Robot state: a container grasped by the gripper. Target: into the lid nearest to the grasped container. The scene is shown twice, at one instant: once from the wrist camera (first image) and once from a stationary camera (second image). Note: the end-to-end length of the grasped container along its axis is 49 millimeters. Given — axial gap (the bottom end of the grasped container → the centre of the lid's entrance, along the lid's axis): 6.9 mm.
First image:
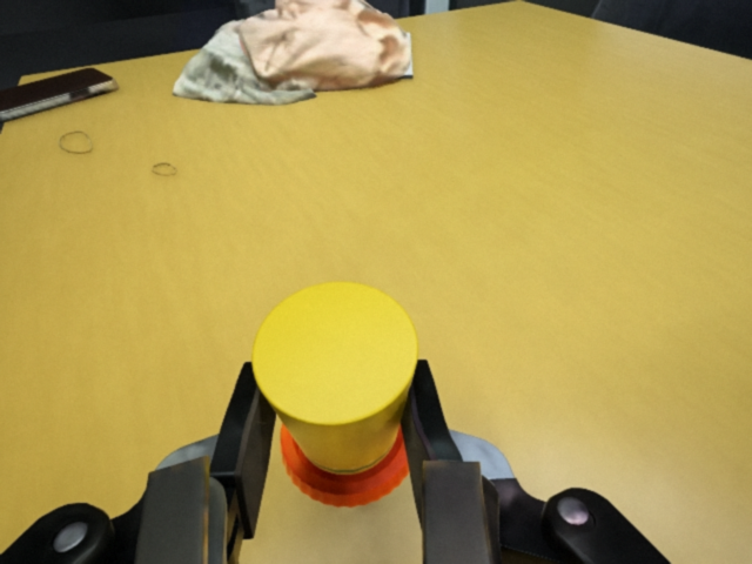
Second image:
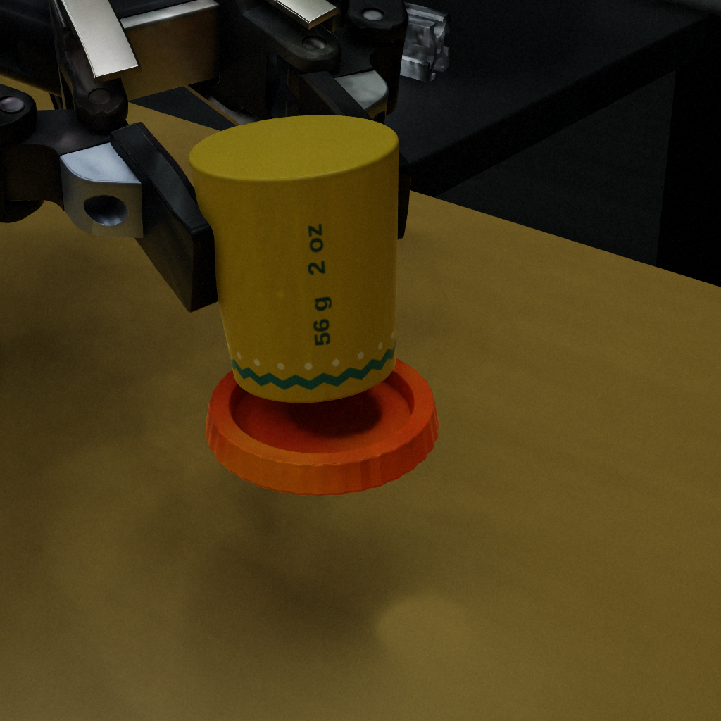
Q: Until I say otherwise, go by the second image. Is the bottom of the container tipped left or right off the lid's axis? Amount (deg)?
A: 3.8° right

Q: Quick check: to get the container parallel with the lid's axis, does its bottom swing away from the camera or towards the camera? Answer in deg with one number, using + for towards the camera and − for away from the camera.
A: -6.1

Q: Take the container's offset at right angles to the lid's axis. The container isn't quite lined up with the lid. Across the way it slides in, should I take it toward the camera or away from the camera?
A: toward

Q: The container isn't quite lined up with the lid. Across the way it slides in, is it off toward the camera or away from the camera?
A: away
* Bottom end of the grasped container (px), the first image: [347, 421]
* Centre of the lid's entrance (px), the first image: [348, 425]
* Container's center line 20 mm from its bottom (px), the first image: [343, 395]
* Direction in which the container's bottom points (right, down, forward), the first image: [0.01, 0.64, 0.76]
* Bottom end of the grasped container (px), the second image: [314, 367]
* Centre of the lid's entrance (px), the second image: [321, 400]
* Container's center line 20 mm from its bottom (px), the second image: [306, 279]
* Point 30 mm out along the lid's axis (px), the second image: [319, 275]
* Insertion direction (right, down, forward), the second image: [0.01, 0.86, 0.52]
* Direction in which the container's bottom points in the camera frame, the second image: [0.08, 0.90, 0.42]
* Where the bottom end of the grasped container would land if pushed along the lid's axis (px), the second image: [315, 394]
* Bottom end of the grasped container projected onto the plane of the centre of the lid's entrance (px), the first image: [349, 432]
